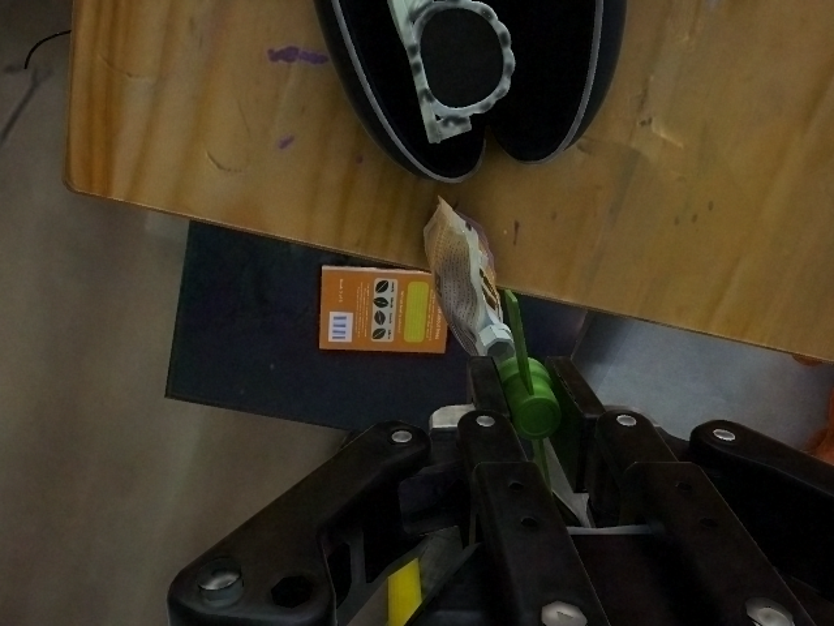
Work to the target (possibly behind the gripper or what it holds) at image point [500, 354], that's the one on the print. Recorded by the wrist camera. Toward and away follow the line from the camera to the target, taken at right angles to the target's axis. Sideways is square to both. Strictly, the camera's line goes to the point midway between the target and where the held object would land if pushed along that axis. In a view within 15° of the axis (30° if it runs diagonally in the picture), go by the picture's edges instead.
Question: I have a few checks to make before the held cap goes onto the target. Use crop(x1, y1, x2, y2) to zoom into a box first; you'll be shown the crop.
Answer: crop(460, 280, 620, 440)
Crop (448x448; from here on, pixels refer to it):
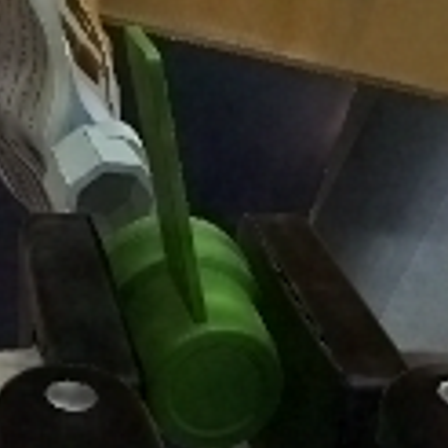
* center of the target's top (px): (113, 209)
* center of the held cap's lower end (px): (161, 293)
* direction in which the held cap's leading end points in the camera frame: [-0.10, -0.33, 0.94]
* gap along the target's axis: 28.3 mm
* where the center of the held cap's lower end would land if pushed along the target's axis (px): (101, 189)
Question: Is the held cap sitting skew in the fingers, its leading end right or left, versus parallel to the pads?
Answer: left
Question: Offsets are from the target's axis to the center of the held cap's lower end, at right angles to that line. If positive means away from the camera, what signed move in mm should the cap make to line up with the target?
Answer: +3.0 mm
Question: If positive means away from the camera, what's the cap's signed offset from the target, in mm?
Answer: -3.0 mm
